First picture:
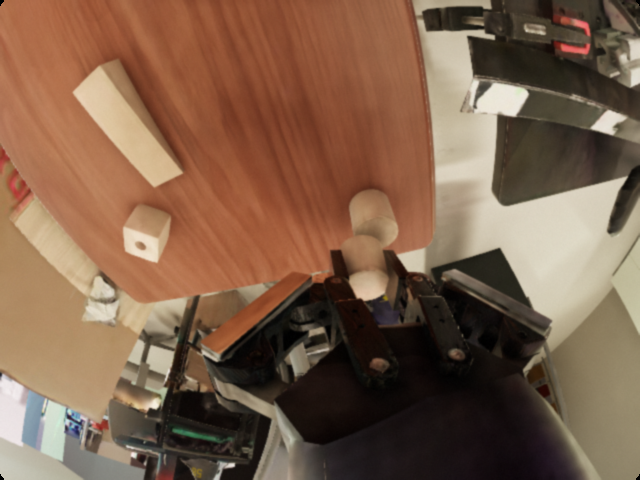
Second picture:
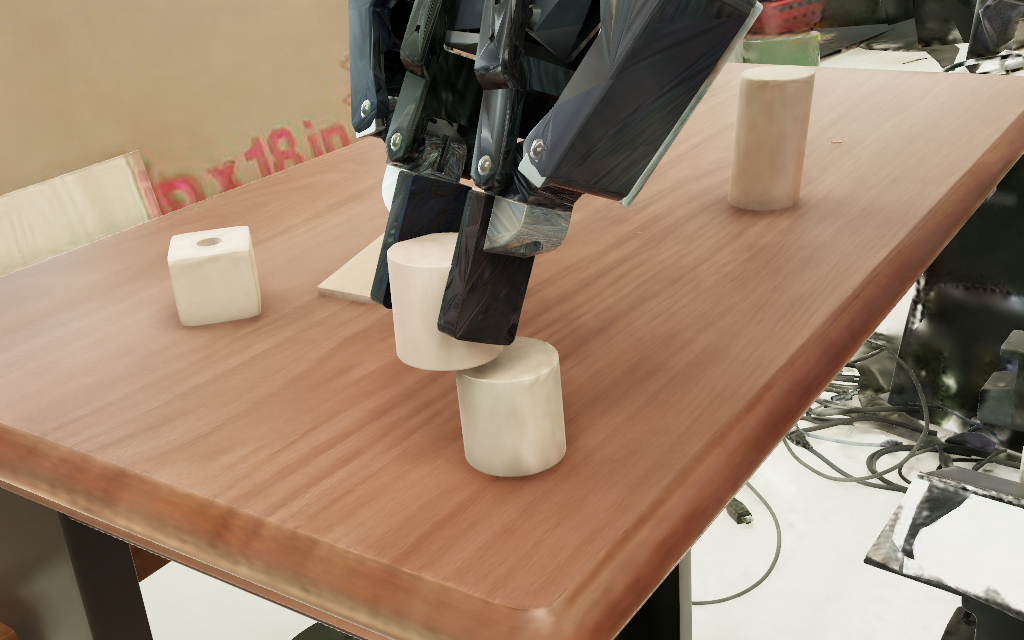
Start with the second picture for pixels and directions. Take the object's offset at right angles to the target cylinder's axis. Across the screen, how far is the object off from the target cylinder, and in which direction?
15 mm to the left

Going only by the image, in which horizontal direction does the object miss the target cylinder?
Leftward

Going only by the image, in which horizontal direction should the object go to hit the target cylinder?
Rightward

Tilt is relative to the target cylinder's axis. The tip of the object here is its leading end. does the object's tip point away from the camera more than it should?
no

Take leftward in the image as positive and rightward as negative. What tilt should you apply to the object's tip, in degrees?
-2°

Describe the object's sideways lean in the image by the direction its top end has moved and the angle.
Right, 2°

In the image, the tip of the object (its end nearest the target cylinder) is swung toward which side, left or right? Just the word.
left
